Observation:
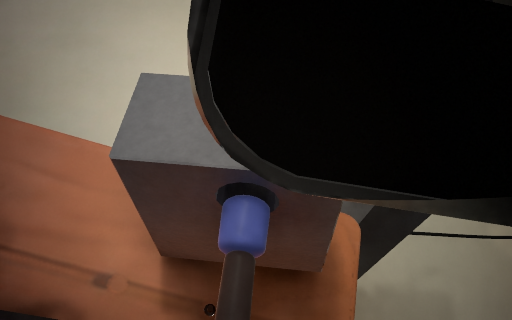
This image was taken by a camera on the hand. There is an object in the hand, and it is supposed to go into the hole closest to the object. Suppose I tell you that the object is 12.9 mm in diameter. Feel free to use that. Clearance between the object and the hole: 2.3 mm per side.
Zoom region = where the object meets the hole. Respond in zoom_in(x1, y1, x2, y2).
zoom_in(120, 70, 370, 320)
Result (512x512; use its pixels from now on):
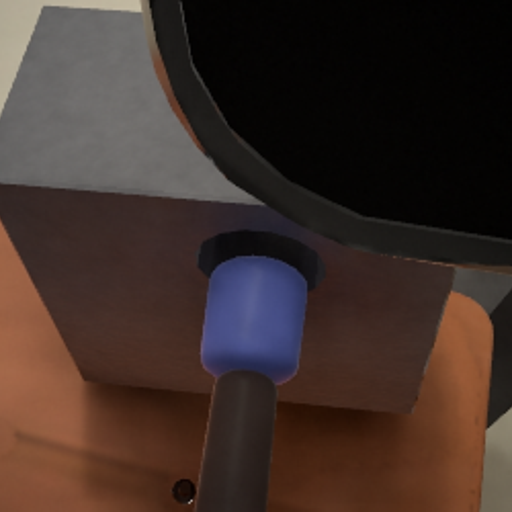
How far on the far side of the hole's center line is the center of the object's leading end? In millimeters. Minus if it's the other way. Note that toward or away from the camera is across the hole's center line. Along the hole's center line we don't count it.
0
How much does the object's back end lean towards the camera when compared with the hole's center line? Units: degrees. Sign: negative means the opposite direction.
-5
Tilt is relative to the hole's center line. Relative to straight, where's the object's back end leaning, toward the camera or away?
It's leaning away from the camera.
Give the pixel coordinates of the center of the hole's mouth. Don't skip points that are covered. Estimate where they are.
[260, 265]
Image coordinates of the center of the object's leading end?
[260, 269]
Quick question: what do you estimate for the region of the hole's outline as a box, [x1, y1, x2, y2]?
[195, 229, 326, 297]
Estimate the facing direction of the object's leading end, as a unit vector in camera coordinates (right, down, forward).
[0.10, -0.86, 0.51]
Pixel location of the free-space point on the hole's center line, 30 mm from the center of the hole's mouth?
[227, 495]
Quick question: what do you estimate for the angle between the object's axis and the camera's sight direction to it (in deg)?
65
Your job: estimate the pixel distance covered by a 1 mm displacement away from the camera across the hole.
3.7
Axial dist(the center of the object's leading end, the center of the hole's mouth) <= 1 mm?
Yes
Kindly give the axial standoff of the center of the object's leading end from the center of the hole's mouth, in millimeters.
0
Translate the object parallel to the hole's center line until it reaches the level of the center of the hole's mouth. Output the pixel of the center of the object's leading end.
[261, 267]
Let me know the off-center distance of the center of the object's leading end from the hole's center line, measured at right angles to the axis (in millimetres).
0
